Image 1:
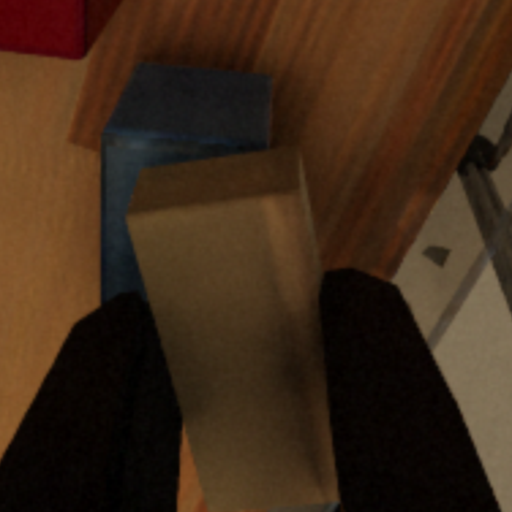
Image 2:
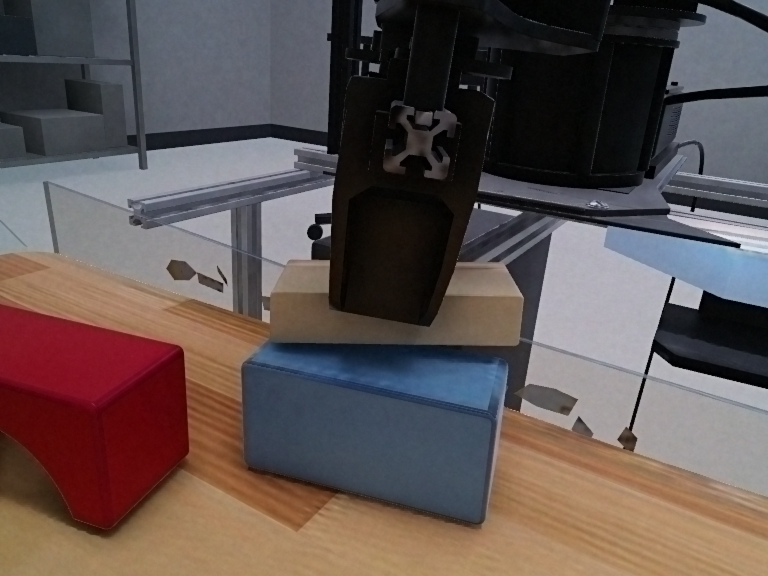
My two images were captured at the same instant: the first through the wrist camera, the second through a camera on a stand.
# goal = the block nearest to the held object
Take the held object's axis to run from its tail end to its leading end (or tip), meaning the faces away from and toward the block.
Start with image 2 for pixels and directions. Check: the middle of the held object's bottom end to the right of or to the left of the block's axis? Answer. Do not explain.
Right
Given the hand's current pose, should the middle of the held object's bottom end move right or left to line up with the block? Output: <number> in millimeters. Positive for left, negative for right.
2.9
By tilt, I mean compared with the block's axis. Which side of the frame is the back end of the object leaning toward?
Left
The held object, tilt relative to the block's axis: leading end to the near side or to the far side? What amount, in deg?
1 degree to the near side
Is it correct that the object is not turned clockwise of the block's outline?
Yes
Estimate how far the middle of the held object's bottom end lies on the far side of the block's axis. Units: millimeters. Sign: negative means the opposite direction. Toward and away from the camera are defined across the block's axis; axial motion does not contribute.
13.5
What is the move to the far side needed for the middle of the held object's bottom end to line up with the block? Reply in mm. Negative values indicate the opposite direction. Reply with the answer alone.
-13.5
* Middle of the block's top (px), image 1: (175, 288)
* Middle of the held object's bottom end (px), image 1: (253, 309)
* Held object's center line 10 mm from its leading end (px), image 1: (250, 352)
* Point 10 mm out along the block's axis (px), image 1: (166, 331)
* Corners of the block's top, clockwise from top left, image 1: (97, 133), (271, 150), (241, 418), (96, 403)
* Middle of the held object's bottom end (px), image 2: (393, 323)
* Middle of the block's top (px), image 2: (379, 359)
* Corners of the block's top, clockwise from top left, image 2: (239, 361), (289, 316), (509, 357), (497, 416)
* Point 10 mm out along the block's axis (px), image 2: (382, 321)
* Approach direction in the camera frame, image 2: [-0.07, 0.93, 0.36]
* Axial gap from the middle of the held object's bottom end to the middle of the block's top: 3.5 mm
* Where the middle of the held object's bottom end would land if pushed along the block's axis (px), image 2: (392, 335)
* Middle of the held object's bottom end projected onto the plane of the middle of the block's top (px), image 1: (254, 294)
